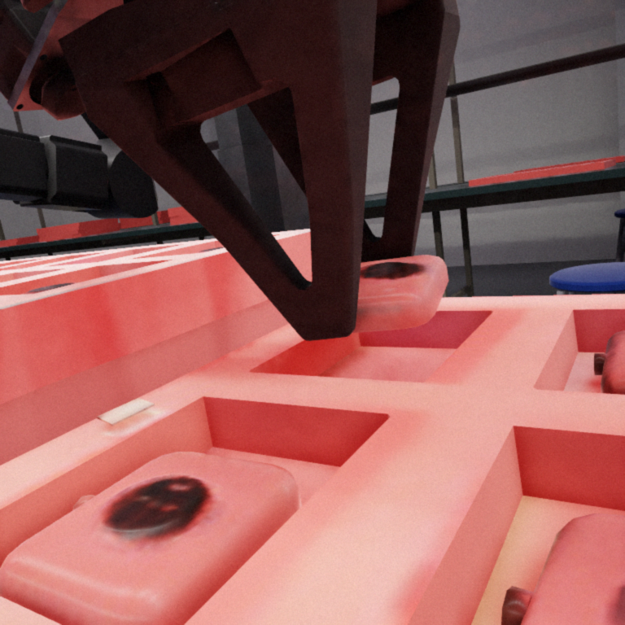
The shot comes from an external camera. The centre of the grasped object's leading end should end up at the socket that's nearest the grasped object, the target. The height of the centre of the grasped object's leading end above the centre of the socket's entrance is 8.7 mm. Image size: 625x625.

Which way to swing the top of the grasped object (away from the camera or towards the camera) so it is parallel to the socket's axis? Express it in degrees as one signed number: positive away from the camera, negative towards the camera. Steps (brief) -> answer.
If it were straight, the grasped object would be seen about 78° from end-on
It's seen about 73° from end-on
Its top leans 78 - 73 = 5° towards the camera, so its leading end points away from the camera
=> +5
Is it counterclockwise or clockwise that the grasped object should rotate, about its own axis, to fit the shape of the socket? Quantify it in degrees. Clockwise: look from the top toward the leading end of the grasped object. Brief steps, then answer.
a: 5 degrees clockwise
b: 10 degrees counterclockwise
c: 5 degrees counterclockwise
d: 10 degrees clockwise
Across its leading end, its midline runs from [324, 311] to [443, 300]
Matched to the socket, that would run from [328, 308] to [440, 304]
So it's rolled about 10° counterclockwise
=> d
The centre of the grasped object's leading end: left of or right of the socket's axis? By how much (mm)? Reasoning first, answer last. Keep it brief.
Leading end at [381, 306], socket at [380, 339]
Gap along the axis ≈ 8.7 mm
Pushed straight in, it lands at [384, 335]
Its miss has a component of 4.4 px right
Scale that way ≈ 3.58 px/mm
Offset = 4.4 / 3.58 = 1.2 mm
=> Right, 1.2 mm
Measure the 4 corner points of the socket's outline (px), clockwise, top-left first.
[246, 372], [354, 312], [495, 310], [424, 383]
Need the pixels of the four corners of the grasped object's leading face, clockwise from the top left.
[344, 290], [451, 278], [431, 328], [299, 338]
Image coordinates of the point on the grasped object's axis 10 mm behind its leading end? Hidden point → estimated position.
[375, 272]
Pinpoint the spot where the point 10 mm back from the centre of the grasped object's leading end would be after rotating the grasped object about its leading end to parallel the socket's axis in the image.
[377, 271]
